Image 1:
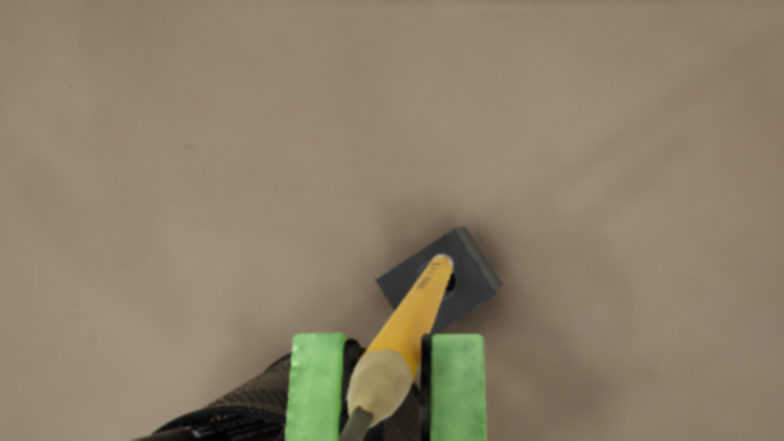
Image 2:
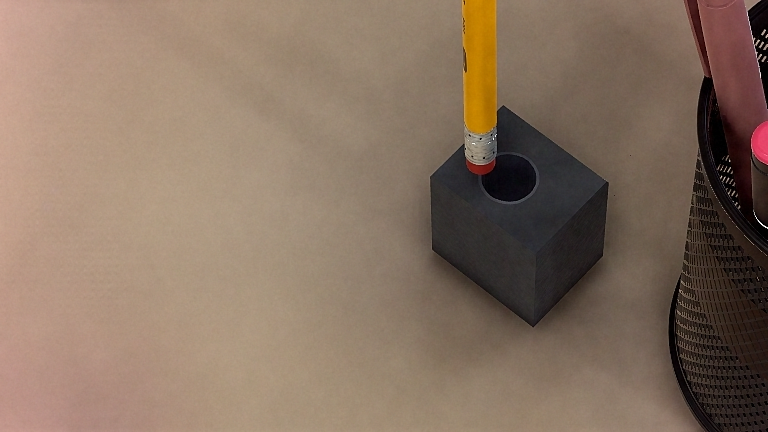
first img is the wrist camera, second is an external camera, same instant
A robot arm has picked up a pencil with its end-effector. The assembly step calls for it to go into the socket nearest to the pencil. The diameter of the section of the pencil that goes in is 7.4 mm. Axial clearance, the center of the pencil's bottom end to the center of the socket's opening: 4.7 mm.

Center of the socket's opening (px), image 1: (436, 280)
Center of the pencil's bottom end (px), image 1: (442, 263)
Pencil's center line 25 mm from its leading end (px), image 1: (438, 271)
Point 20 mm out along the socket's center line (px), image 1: (427, 286)
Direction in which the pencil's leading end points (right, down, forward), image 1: [0.11, -0.03, 0.99]
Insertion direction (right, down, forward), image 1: [0.20, -0.02, 0.98]
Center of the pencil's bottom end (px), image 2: (480, 164)
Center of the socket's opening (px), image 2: (508, 177)
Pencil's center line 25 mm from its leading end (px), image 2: (480, 98)
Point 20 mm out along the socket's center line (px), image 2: (509, 132)
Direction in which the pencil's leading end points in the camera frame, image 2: [0.04, 0.57, 0.82]
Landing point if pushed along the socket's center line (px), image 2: (480, 174)
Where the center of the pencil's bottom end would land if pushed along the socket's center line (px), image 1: (444, 262)
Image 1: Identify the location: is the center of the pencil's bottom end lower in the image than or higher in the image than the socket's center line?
Higher
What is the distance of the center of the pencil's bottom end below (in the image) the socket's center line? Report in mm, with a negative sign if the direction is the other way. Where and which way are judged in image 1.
-6.0
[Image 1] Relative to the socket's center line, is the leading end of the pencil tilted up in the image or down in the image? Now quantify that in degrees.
1° up
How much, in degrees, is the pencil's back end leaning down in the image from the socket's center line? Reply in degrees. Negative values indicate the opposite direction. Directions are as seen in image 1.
1
